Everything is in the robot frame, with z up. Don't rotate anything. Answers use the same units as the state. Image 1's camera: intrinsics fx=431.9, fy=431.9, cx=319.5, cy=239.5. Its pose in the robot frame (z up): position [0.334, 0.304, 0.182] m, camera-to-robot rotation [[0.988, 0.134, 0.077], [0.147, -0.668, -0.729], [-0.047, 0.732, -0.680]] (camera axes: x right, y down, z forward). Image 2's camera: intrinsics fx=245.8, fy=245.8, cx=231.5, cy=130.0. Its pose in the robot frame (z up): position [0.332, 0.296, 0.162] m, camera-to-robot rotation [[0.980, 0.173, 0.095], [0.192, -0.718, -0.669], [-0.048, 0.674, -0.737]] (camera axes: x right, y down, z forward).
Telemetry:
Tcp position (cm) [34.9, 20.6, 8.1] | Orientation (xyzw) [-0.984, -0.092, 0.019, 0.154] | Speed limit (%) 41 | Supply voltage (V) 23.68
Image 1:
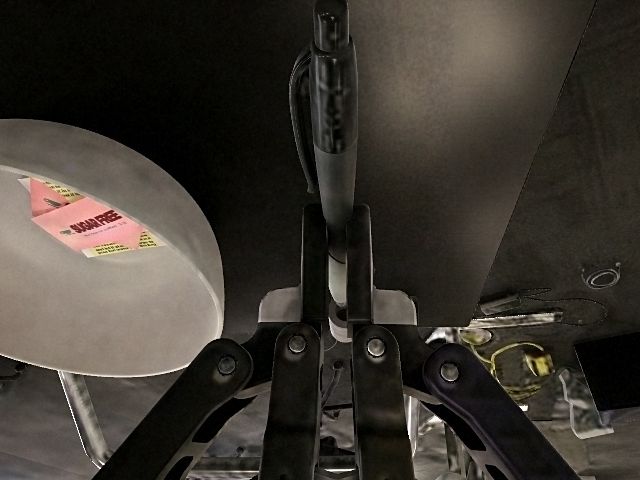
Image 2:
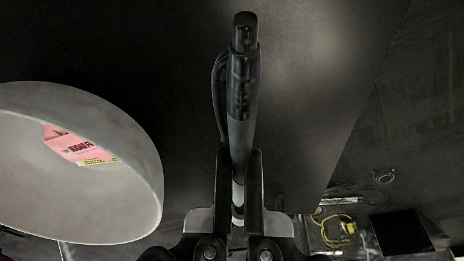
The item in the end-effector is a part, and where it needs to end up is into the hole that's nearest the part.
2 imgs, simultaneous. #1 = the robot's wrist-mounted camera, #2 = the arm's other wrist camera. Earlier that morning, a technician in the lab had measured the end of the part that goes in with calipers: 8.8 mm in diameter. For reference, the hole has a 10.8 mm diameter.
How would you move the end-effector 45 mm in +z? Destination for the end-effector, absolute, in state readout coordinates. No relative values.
[34.9, 20.6, 12.6]
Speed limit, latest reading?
41%
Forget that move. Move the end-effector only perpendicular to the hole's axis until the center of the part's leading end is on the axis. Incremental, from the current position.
[0.2, 0.1, -0.2]
